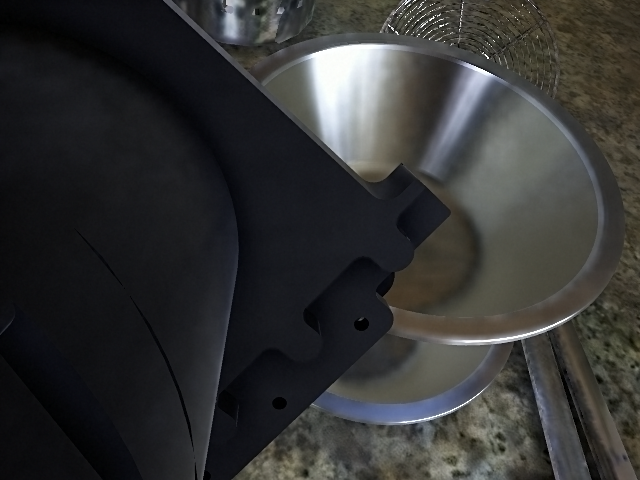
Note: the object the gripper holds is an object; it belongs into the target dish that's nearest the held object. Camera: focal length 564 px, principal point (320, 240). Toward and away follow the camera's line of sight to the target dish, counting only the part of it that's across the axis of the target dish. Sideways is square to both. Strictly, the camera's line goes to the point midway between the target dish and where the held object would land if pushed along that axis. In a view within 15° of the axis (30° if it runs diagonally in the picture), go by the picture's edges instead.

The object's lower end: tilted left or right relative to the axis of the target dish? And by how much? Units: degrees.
1.6 degrees right

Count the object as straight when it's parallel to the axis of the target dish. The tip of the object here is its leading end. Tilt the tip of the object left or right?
Left

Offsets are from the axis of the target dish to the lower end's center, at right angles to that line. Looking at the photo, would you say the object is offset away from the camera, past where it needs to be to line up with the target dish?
No

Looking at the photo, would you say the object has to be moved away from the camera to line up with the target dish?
Yes
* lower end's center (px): (387, 239)
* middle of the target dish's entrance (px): (371, 269)
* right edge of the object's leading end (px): (474, 275)
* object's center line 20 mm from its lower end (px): (400, 207)
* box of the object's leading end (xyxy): [296, 172, 476, 319]
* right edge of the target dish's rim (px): (501, 328)
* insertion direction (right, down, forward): [-0.17, 0.59, 0.79]
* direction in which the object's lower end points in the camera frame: [-0.15, 0.60, 0.79]
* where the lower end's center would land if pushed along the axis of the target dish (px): (368, 281)
